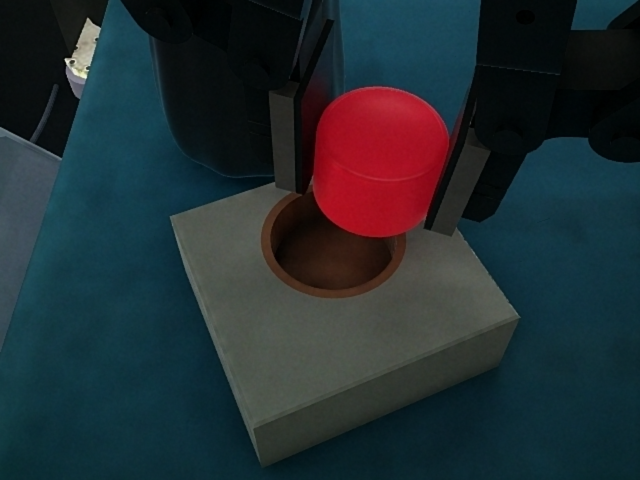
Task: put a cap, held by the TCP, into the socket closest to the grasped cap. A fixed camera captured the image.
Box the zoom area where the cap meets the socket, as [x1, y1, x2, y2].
[180, 90, 560, 470]
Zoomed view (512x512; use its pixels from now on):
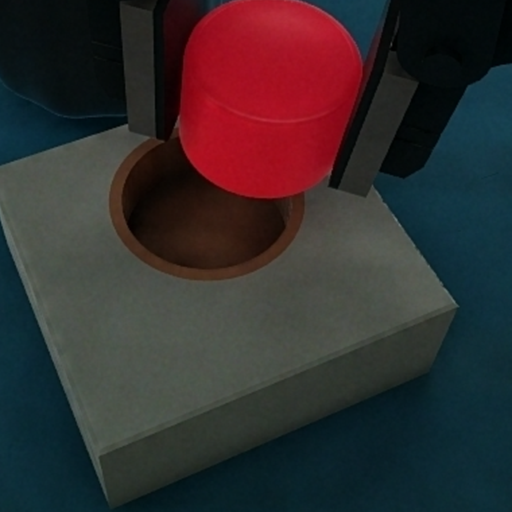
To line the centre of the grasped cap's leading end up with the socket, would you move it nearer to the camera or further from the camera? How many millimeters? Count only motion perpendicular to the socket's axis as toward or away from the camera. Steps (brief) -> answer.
Lower end at [260, 129], socket at [206, 197]
Gap along the axis ≈ 13.0 mm
Pushed straight in, it lands at [256, 173]
Its miss has a component of 26.0 px further from the camera
Scale that way ≈ 4.08 px/mm
Offset = 26.0 / 4.08 = 6.4 mm
Answer: Nearer, 6.4 mm
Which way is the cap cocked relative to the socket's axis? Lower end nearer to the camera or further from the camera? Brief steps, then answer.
Lower end at [260, 129]
20 mm back along its center line: [274, 56]
If it were straight, that would be at [267, 50]
The difference has a component of 5.1 px nearer to the camera
At about 4.24 px/mm, that's 5.1 / 4.24 = 1.2 mm
Its back end leans asin(1.2 / 20) = 3° that way, so its lower end points further from the camera
Answer: Further
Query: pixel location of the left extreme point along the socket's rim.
[122, 193]
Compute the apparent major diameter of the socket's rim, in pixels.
170 px
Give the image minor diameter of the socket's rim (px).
136 px
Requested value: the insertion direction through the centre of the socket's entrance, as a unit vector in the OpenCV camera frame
[0.01, 0.60, 0.80]
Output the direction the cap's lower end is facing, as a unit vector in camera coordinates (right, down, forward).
[-0.05, 0.54, 0.84]
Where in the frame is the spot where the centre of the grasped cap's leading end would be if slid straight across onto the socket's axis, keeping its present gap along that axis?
[207, 154]
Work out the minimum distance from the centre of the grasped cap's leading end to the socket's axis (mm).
11.4 mm
